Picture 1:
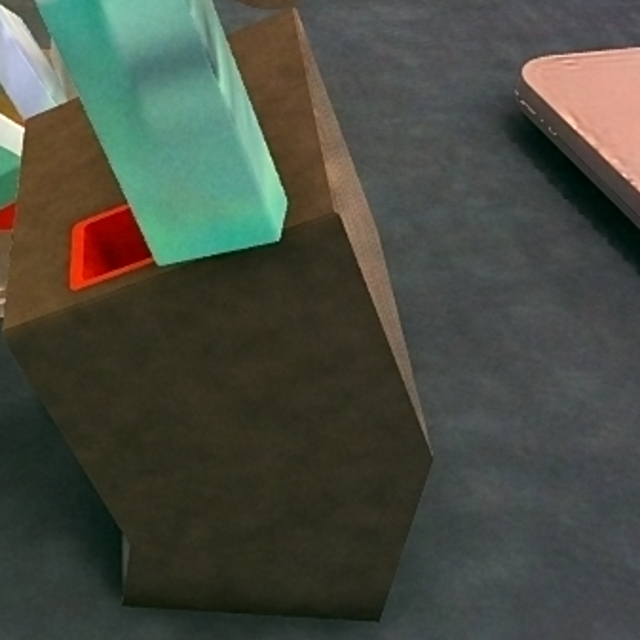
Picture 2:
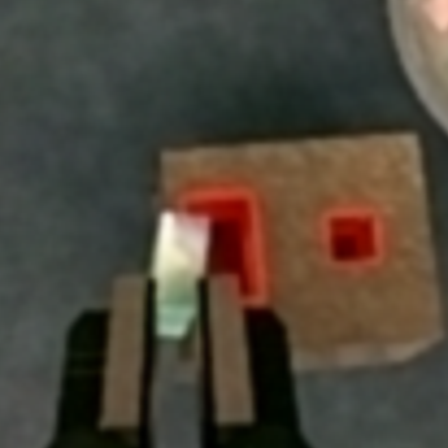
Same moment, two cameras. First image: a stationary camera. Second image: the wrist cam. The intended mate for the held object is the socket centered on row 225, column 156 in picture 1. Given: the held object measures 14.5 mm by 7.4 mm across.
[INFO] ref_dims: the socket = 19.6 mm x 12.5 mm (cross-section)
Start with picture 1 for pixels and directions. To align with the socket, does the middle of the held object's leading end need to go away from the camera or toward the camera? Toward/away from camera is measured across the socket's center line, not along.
Away
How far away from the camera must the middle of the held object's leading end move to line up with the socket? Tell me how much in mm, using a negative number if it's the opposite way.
13.3
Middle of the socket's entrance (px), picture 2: [222, 248]
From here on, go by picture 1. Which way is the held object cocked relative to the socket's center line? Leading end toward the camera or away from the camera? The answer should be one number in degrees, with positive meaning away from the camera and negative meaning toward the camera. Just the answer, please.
-0.7
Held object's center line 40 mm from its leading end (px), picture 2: [180, 261]
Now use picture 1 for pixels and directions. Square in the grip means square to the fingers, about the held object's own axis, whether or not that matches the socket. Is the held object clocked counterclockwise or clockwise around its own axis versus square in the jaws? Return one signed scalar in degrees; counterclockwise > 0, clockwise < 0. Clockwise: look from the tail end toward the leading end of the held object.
-7.0
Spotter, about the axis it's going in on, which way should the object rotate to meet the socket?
Counterclockwise
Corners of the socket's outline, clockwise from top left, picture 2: [185, 202], [248, 197], [259, 295], [195, 301]
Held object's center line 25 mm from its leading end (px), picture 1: [141, 42]
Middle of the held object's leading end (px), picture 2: [167, 297]
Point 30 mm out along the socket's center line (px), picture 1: [52, 13]
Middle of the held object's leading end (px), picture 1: [222, 235]
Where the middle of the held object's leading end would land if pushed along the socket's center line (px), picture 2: [166, 299]
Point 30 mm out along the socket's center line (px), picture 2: [235, 214]
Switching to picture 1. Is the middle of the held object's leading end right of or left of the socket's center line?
Right
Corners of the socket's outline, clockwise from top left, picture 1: [84, 225], [229, 169], [235, 226], [82, 282]
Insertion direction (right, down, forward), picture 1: [0.45, 0.67, 0.58]
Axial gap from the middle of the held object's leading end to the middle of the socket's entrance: 2.9 mm
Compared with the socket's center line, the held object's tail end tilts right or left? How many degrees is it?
Right, 1.4 degrees
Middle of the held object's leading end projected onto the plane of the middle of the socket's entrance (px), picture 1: [231, 255]
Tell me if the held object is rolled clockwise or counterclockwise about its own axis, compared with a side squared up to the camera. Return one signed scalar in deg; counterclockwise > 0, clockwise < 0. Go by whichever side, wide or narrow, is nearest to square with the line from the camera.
-21.7
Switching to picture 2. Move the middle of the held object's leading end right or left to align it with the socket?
Right
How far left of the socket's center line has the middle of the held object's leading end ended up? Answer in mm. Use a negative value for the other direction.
10.8
